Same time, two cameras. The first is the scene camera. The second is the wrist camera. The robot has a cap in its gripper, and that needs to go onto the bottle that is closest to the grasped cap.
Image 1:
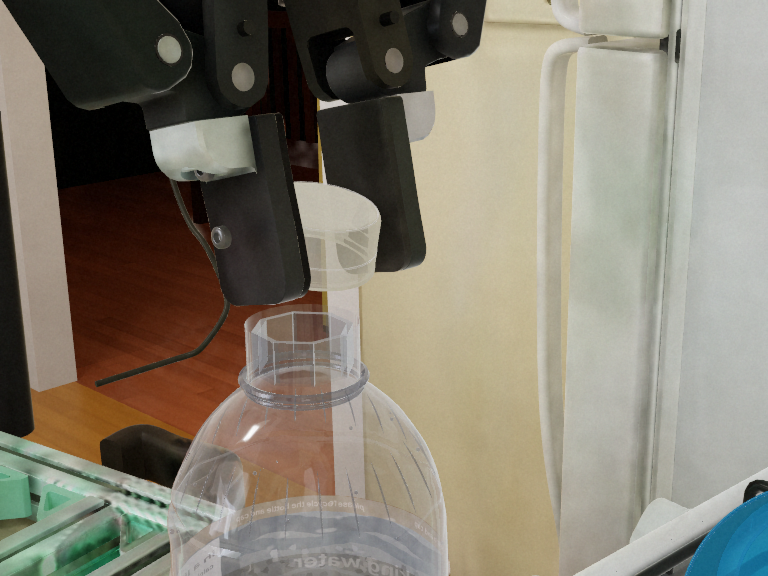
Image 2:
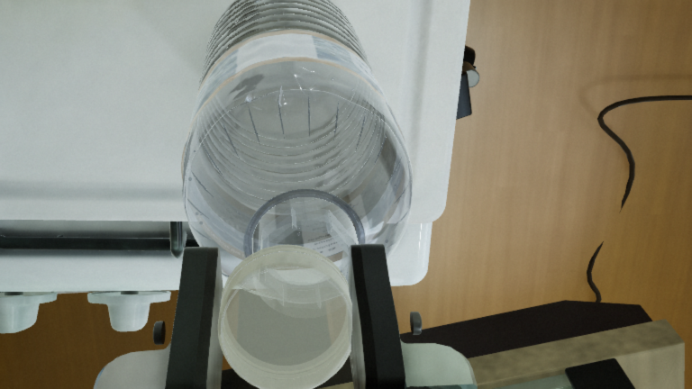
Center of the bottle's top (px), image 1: (302, 327)
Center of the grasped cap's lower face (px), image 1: (311, 261)
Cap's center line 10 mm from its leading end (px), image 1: (317, 219)
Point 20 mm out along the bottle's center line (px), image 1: (299, 237)
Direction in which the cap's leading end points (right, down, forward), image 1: [-0.16, 0.88, 0.44]
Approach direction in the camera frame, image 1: [0.01, 0.95, 0.30]
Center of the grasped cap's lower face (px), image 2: (286, 309)
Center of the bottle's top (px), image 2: (307, 268)
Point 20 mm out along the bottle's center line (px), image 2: (313, 316)
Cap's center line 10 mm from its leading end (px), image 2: (287, 325)
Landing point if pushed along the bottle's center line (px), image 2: (284, 277)
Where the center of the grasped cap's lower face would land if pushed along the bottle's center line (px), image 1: (313, 319)
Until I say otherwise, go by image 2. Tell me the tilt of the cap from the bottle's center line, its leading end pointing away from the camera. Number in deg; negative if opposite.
+13.5
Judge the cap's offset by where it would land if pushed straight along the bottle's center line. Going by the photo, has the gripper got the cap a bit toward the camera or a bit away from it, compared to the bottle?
A bit away from the camera, 2 mm.
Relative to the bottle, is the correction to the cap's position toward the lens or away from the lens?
Toward the lens
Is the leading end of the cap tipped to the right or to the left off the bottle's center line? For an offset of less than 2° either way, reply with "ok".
ok
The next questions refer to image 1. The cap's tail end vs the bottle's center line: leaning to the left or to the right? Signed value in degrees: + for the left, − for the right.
-9.3
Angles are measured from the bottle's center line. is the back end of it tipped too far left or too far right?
right
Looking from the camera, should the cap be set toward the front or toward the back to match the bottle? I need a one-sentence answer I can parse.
It should be set toward the front.
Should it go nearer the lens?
Yes
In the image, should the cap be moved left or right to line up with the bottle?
Left
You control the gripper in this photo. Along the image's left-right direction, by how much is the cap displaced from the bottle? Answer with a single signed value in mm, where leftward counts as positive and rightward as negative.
-2 mm
